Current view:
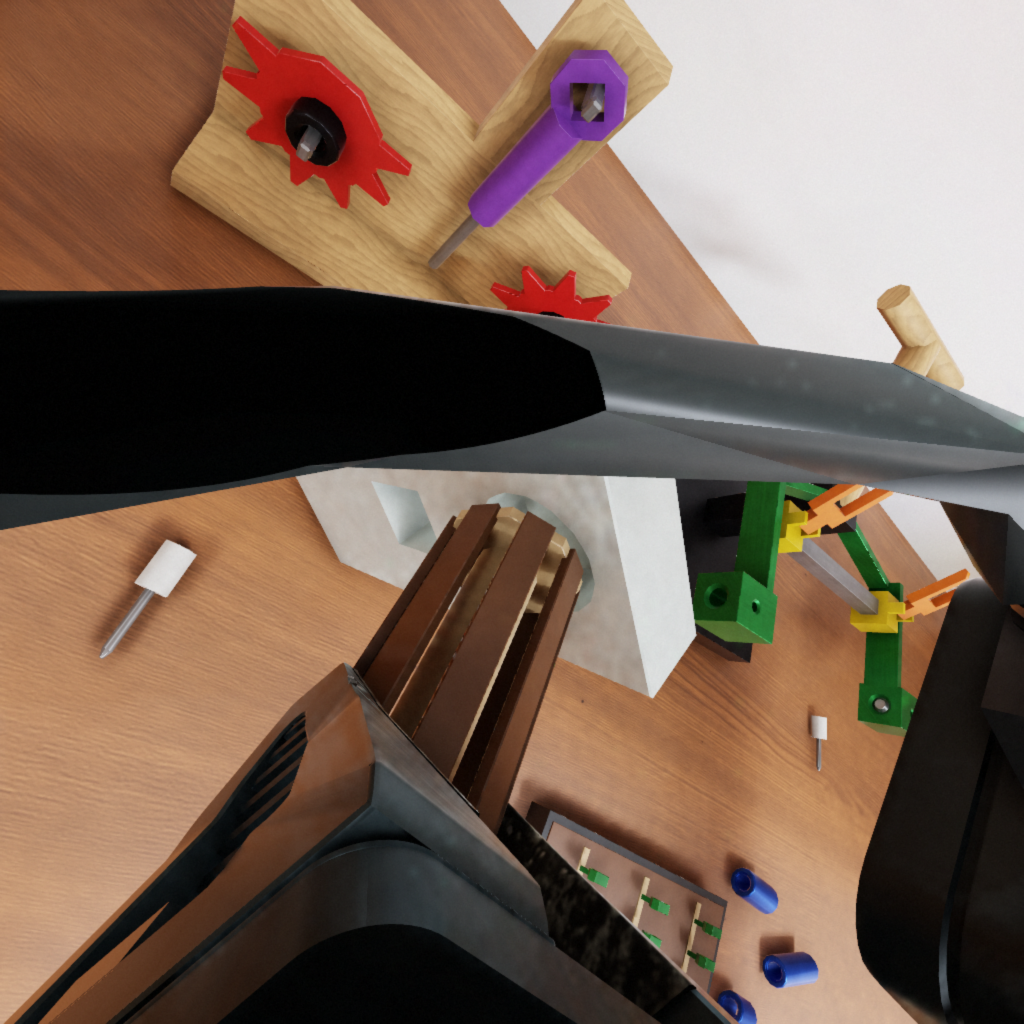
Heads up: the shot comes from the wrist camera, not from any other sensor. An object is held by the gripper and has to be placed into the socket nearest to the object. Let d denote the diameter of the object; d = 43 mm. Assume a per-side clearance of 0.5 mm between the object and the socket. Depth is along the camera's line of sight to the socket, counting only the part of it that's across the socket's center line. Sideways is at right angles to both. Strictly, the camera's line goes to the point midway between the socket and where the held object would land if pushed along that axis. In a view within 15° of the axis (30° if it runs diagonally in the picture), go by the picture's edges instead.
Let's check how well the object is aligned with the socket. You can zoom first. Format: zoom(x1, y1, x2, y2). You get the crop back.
zoom(200, 370, 650, 820)
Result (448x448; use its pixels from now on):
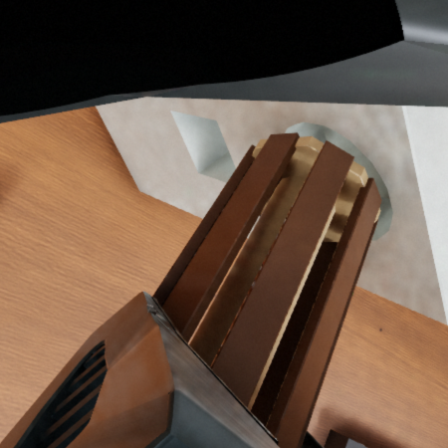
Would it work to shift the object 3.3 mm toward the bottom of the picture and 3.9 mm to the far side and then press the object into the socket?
No. Swing the object's rear end 17.3° toward the top of the picture and 10.5° to the far side, pivoting on its leading end. Then make that move, and guide it straight in.
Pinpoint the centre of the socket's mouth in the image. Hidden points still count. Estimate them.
(332, 184)
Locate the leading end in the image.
(310, 189)
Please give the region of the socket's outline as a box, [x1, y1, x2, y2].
[279, 121, 392, 241]
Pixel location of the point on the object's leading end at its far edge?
(280, 221)
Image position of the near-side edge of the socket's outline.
(365, 155)
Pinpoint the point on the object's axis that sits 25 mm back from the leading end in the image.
(278, 255)
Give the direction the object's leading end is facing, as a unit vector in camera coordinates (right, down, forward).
[0.34, -0.63, 0.70]
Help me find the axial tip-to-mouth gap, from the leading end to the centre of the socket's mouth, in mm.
9.6
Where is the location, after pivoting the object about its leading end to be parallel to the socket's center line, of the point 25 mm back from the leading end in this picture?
(250, 242)
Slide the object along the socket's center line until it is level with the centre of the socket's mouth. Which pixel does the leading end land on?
(330, 171)
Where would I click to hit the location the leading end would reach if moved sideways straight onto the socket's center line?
(312, 202)
